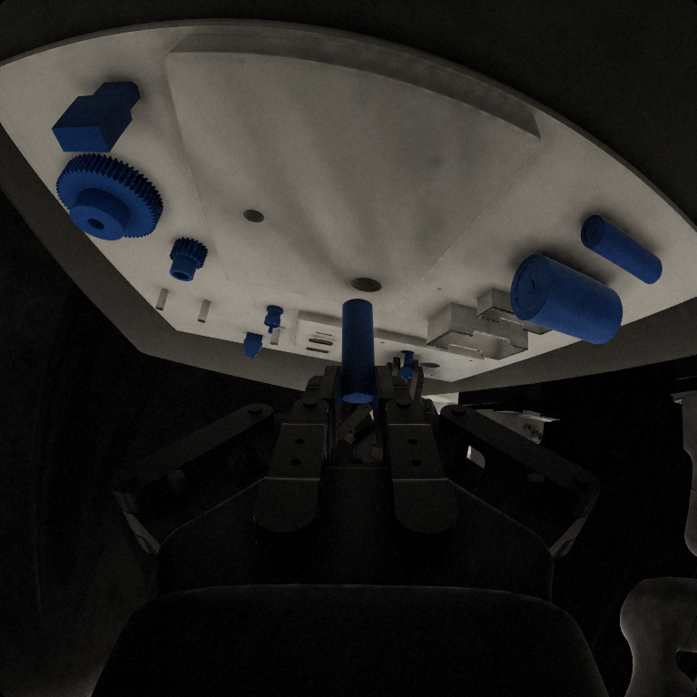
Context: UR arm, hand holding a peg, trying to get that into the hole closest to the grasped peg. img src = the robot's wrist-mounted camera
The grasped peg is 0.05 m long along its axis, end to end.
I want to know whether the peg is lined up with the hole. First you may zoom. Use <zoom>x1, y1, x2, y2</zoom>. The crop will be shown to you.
<zoom>230, 220, 430, 420</zoom>
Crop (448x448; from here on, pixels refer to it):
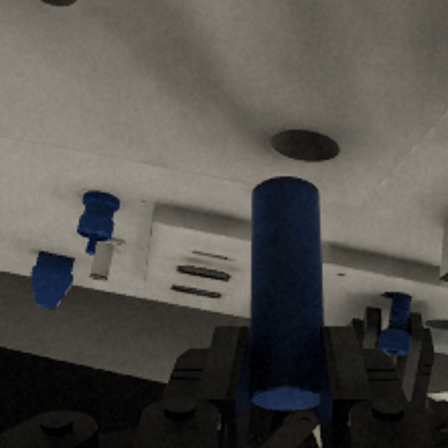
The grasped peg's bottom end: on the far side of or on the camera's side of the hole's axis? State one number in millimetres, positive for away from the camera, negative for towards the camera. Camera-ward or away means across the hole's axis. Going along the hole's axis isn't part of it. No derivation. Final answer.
0.2
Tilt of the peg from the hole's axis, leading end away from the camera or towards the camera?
away
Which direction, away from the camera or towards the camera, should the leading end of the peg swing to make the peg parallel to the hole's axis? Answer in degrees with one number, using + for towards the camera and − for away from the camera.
10
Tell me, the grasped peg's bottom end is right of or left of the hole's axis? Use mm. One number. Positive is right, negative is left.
-3.0
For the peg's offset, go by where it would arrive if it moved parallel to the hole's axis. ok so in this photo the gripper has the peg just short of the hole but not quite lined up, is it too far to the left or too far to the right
too far to the left
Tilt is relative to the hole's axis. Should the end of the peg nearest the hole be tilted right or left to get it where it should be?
right
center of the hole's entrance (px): (304, 146)
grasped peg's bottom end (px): (285, 193)
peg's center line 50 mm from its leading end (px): (286, 399)
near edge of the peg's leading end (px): (287, 174)
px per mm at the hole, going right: 4.1
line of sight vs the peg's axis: 58 degrees
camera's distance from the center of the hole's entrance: 18.3 cm
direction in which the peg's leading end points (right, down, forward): [0.01, -0.91, 0.42]
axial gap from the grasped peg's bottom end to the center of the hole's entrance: 12.8 mm
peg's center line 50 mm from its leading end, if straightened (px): (254, 404)
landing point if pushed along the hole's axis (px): (292, 145)
